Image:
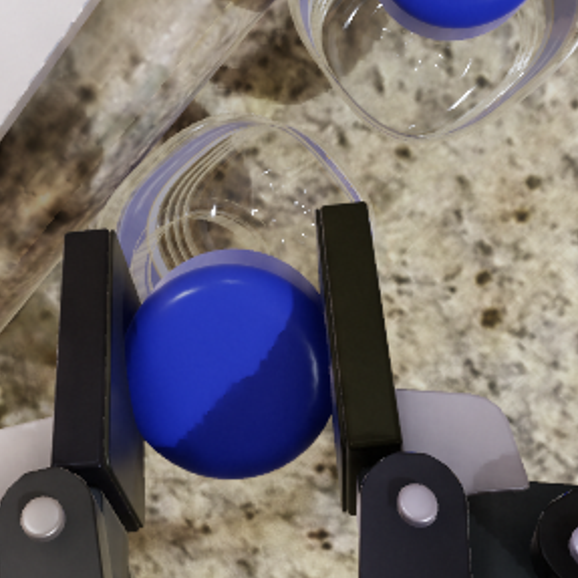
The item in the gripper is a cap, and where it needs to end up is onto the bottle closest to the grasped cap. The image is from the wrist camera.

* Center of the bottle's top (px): [193, 286]
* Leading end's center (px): [235, 349]
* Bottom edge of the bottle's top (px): [194, 353]
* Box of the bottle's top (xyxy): [127, 218, 260, 351]
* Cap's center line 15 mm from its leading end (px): [229, 372]
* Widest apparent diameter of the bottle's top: 136 px
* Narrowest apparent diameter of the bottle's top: 130 px
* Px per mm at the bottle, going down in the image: 5.3
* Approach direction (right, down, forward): [0.14, -0.19, 0.97]
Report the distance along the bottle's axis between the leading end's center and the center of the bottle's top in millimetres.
Can't tell exactly from nearly end-on: roughly 27 to 46 mm. A side view would help.
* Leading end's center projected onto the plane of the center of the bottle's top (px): [259, 314]
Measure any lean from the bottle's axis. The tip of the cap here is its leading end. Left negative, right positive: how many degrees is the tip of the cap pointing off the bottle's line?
-6°
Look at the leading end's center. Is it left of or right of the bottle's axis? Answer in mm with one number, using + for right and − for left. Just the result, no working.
12.5
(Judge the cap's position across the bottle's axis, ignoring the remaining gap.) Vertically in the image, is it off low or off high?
Low
